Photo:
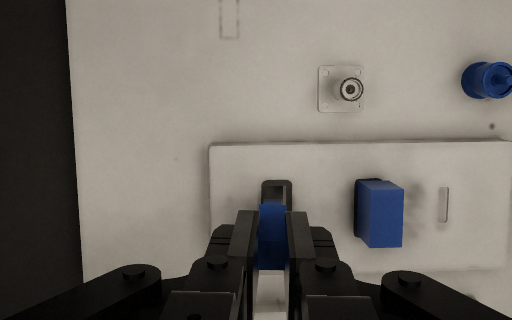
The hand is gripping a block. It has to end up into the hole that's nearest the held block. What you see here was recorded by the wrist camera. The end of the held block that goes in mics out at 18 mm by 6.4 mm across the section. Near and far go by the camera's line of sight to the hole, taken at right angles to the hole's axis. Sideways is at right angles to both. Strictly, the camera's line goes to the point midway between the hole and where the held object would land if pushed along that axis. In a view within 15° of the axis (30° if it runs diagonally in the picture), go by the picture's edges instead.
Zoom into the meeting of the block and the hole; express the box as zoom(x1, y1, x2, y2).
zoom(220, 150, 330, 260)
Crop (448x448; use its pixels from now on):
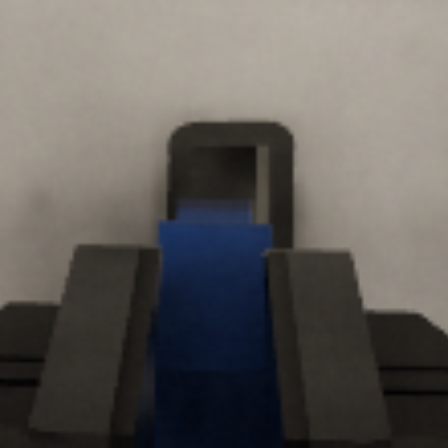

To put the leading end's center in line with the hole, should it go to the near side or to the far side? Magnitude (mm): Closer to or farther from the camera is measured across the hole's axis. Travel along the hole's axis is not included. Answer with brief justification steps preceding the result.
Leading end at (212, 296), hole at (231, 247)
Gap along the axis ≈ 9.6 mm
Pushed straight in, it lands at (202, 267)
Its miss has a component of 8.3 px to the far side
Scale that way ≈ 10.46 px/mm
Offset = 8.3 / 10.46 = 0.8 mm
=> 0.8 mm to the near side

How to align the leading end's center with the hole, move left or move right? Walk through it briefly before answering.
Leading end at (212, 296), hole at (231, 247)
Gap along the axis ≈ 9.6 mm
Pushed straight in, it lands at (202, 267)
Its miss has a component of 34.1 px left
Scale that way ≈ 10.81 px/mm
Offset = 34.1 / 10.81 = 3.2 mm
=> right

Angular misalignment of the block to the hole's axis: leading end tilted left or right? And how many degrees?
8° right

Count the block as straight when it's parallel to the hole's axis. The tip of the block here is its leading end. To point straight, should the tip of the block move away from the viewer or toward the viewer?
away

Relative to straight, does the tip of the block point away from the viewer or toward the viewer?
toward
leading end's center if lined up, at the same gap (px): (242, 274)
